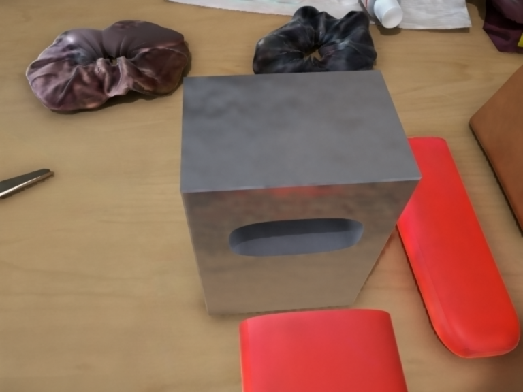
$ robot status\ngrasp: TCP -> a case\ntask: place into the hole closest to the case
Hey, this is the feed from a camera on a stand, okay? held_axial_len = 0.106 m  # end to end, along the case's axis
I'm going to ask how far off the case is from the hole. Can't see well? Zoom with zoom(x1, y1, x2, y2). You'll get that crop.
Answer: zoom(100, 102, 390, 392)
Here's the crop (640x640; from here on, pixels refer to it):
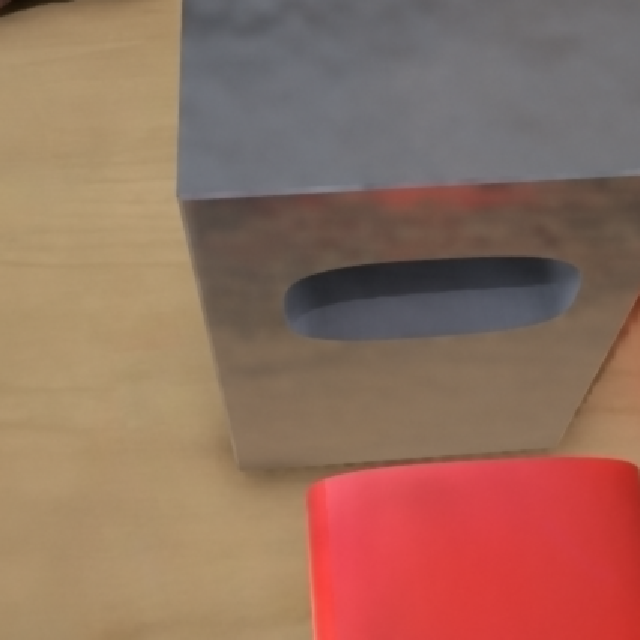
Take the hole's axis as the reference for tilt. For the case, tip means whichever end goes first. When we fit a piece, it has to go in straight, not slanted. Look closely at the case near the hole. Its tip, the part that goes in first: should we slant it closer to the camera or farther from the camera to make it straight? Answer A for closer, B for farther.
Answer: A
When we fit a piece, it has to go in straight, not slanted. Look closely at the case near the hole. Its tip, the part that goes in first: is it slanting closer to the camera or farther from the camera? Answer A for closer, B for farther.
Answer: B
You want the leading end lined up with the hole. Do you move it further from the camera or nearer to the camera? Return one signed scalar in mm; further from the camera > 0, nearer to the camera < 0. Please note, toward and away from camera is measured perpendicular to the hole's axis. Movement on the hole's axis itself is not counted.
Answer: +9.7
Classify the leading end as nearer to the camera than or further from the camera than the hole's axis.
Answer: Nearer
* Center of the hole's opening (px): (432, 300)
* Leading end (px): (472, 490)
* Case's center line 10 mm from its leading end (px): (485, 570)
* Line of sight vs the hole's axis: 61°
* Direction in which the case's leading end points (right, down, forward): [-0.08, -0.79, 0.61]
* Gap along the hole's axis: 33.4 mm
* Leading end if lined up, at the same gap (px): (465, 513)
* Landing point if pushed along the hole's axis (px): (436, 267)
